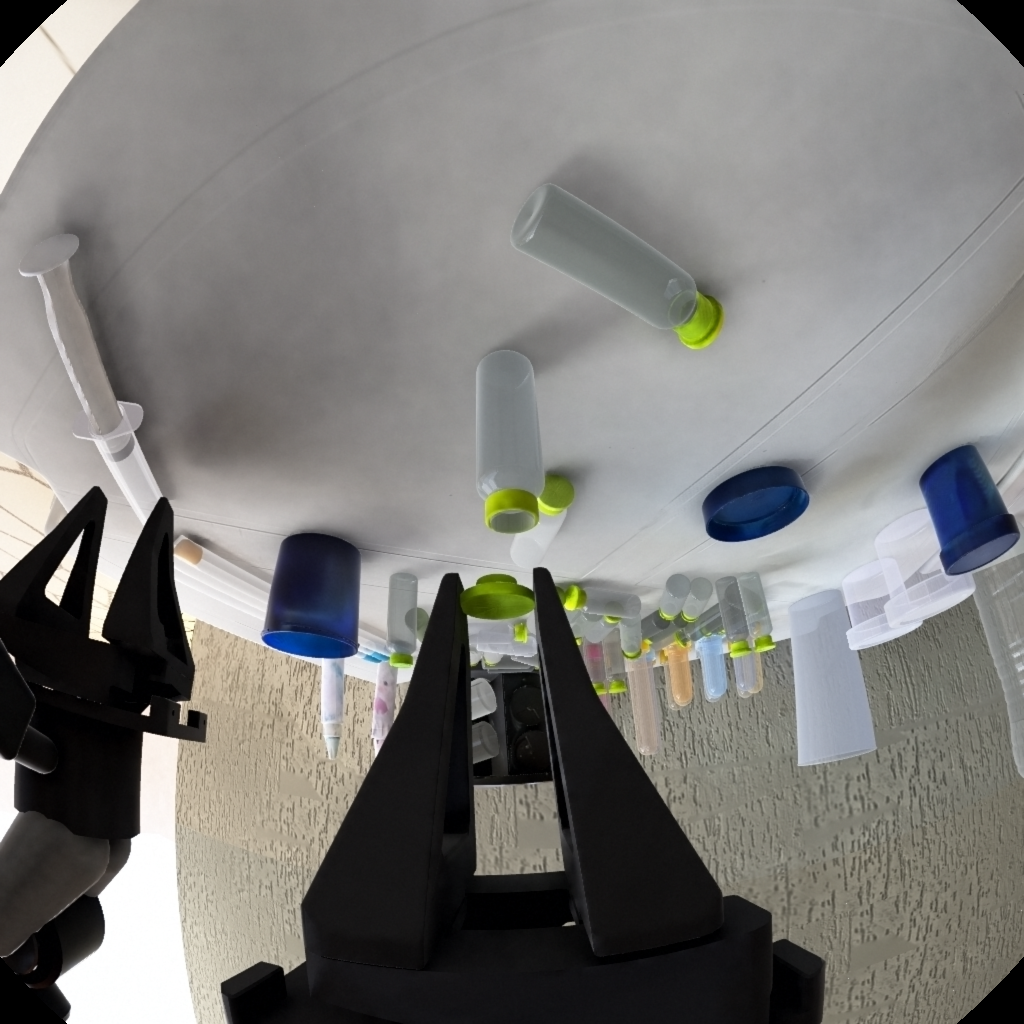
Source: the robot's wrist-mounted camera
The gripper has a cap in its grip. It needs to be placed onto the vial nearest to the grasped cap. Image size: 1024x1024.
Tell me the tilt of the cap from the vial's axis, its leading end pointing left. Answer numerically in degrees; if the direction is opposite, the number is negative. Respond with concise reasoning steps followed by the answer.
Leading end at (496, 581)
10 mm back along its center line: (498, 622)
If it were straight, that would be at (498, 622)
The difference has a component of 0.1 px left
At about 4.45 px/mm, that's 0.1 / 4.45 = 0.0 mm
Its tail end leans asin(0.0 / 10) = 0° that way
Final answer: 0

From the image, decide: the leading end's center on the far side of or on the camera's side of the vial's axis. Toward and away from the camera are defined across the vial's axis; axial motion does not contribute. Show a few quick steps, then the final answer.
Leading end at (496, 581), vial at (512, 521)
Gap along the axis ≈ 18.6 mm
Pushed straight on, it lands at (493, 512)
Its miss has a component of 10.0 px towards the camera
Scale that way ≈ 1.93 px/mm
Offset = 10.0 / 1.93 = 5.2 mm
Final answer: camera's side

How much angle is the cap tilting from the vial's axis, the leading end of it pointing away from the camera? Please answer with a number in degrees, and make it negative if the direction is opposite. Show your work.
If it were straight, the cap would be seen about 68° from end-on
It's seen about 66° from end-on
Its tail end leans 68 - 66 = 2° towards the camera, so its leading end points away from the camera
Final answer: 2

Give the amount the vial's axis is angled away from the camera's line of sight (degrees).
61

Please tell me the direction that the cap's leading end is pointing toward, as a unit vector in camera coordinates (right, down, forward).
[-0.05, -0.85, 0.53]
